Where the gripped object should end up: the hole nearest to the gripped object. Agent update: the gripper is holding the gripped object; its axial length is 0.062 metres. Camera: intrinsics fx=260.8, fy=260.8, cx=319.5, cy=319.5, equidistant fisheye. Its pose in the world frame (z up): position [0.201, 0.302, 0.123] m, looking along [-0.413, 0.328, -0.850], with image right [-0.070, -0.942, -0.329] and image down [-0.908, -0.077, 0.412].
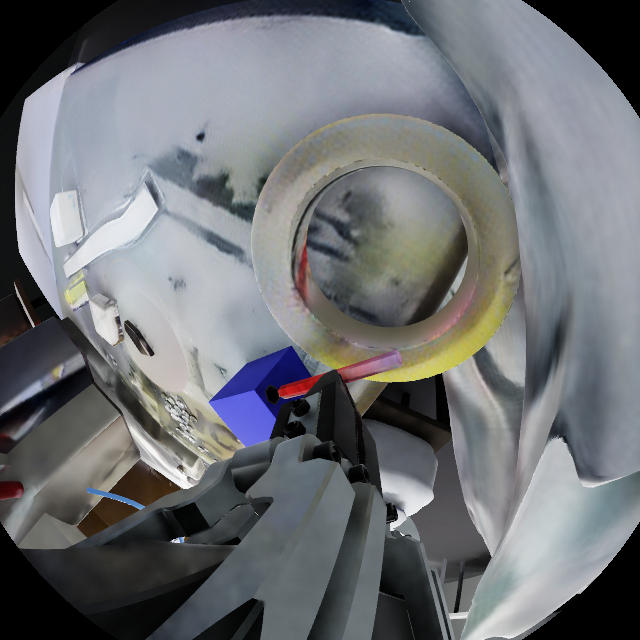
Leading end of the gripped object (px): x=282, y=392
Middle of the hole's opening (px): x=272, y=394
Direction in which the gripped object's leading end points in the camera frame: [-0.80, 0.35, 0.48]
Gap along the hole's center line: 5 mm
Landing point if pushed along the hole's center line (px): x=275, y=394

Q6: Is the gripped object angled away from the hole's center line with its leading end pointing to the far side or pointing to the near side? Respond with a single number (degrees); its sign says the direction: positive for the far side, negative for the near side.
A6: 0

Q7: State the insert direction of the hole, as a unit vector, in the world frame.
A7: [-0.46, 0.89, 0.00]

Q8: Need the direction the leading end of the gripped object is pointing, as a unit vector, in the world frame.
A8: [-0.46, 0.89, 0.00]

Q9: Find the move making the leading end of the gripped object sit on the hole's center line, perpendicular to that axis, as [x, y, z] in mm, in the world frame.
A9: [1.2, 0.6, 2.0]
